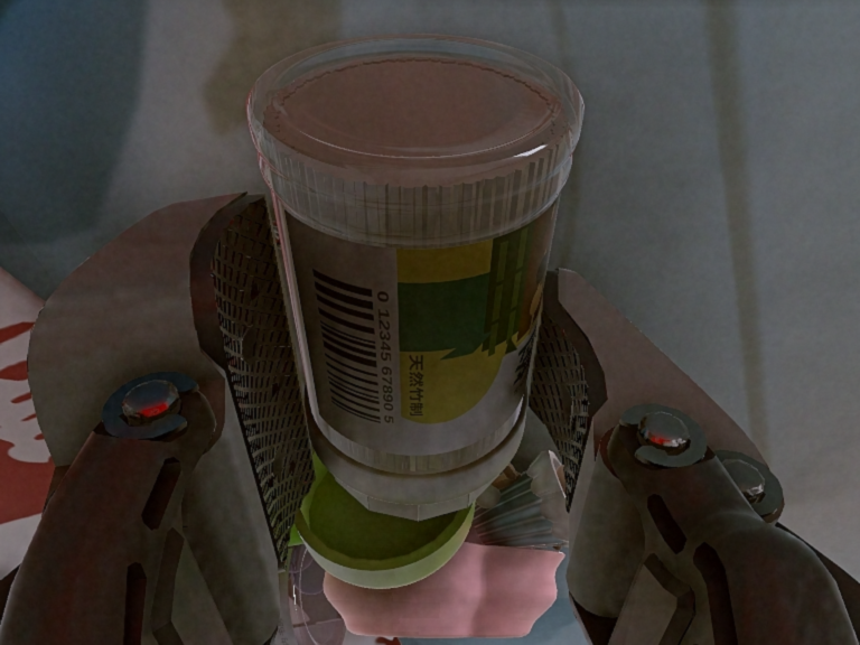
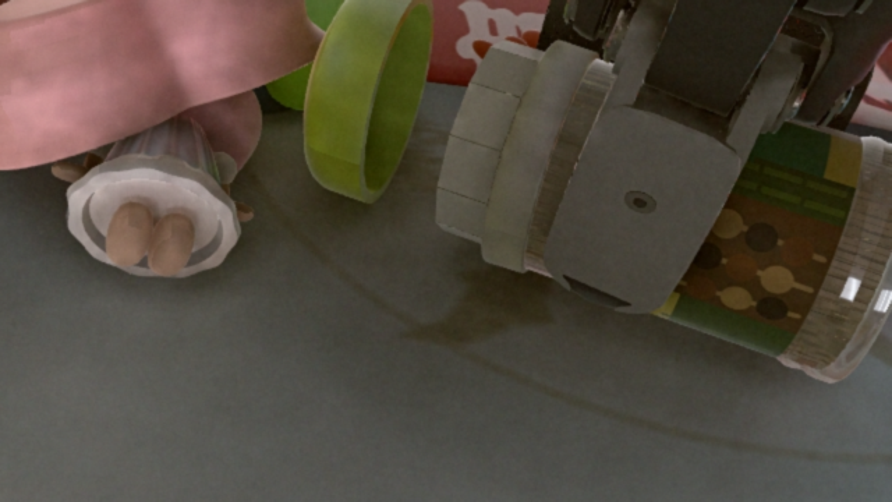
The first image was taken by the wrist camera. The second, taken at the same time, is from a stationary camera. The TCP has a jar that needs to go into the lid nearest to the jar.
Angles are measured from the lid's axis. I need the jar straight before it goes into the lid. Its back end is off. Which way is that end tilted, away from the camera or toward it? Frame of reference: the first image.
Toward the camera.
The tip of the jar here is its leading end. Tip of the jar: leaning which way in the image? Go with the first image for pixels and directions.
Left
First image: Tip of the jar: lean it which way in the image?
Right
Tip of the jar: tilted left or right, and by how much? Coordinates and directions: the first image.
Left by 5°
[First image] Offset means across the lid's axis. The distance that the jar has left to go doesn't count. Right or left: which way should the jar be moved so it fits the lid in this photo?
left
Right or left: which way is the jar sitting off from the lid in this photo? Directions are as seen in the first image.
right
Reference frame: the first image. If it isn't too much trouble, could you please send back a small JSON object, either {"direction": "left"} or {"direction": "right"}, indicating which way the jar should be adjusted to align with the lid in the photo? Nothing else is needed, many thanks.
{"direction": "left"}
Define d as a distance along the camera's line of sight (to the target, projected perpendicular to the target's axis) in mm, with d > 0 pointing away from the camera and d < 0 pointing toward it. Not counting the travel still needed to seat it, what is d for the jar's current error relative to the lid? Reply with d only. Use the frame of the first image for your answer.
-3.8
